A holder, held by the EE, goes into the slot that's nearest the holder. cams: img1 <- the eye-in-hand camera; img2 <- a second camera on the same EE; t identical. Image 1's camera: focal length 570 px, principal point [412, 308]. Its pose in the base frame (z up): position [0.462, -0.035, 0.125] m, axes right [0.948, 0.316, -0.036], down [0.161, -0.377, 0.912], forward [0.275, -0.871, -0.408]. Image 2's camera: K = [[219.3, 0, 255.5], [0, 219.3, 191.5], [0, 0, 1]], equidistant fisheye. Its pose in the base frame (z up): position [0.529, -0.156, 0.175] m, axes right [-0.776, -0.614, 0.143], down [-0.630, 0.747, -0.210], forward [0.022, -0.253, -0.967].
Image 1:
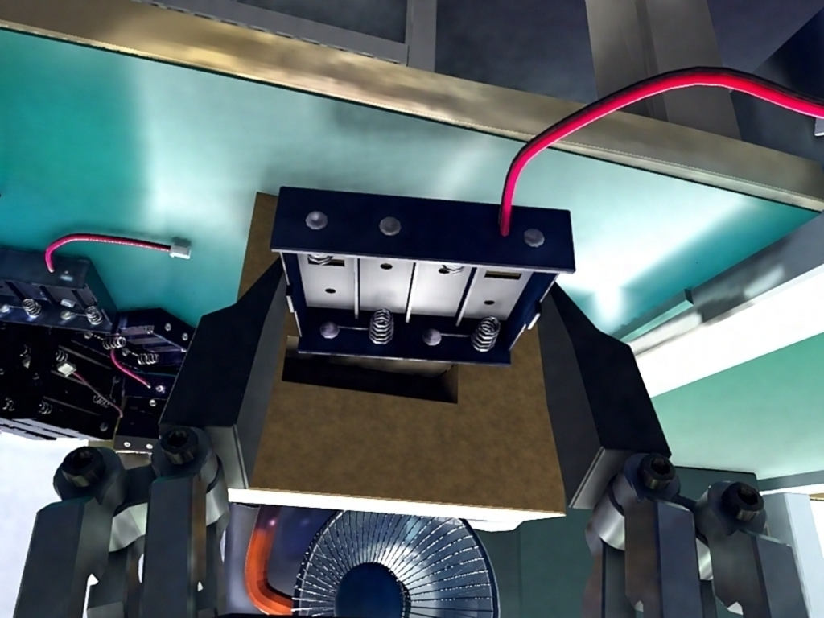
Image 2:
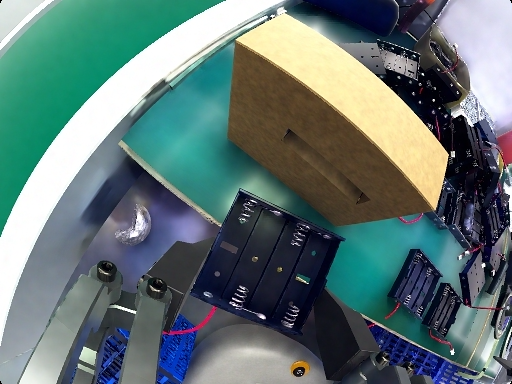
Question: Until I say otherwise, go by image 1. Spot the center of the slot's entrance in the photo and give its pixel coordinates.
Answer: [375, 370]
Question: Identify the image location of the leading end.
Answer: [406, 336]
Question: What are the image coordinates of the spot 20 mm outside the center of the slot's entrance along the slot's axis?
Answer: [391, 353]
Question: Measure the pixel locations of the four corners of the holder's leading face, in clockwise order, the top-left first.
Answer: [304, 305], [507, 320], [509, 367], [297, 353]
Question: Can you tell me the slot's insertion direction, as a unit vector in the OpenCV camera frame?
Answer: [-0.32, 0.38, 0.87]
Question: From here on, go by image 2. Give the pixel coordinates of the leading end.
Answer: [292, 215]
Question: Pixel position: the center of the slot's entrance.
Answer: [326, 169]
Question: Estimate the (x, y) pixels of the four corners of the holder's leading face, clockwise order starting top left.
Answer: [240, 186], [346, 237], [333, 237], [238, 192]
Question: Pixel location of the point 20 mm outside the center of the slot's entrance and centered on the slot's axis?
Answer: [308, 194]
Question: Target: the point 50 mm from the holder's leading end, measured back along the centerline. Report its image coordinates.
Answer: [253, 300]
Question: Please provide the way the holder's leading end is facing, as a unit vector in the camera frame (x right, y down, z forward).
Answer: [0.42, -0.88, 0.22]
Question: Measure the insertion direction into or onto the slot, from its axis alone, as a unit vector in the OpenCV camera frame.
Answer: [0.61, -0.75, 0.25]
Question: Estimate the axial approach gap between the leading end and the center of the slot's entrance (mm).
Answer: 34.7 mm
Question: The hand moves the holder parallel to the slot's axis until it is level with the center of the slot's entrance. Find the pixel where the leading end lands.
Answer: [325, 168]
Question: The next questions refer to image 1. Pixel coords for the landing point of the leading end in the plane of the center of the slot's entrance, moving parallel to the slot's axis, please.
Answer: [375, 369]
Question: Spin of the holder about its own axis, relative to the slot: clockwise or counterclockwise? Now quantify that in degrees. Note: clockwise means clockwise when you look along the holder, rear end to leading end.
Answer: 0°
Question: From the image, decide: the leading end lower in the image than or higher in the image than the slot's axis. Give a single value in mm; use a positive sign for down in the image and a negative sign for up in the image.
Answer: -0.5
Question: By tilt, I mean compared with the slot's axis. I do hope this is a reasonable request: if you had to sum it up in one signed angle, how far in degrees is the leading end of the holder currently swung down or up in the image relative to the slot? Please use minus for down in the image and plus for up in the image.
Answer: -2°
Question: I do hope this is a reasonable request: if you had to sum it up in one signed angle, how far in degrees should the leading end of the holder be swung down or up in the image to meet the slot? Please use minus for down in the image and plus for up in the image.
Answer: +2°
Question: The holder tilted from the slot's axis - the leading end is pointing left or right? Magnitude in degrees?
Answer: right, 14°
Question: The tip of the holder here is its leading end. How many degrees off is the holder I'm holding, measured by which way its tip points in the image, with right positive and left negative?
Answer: 14°
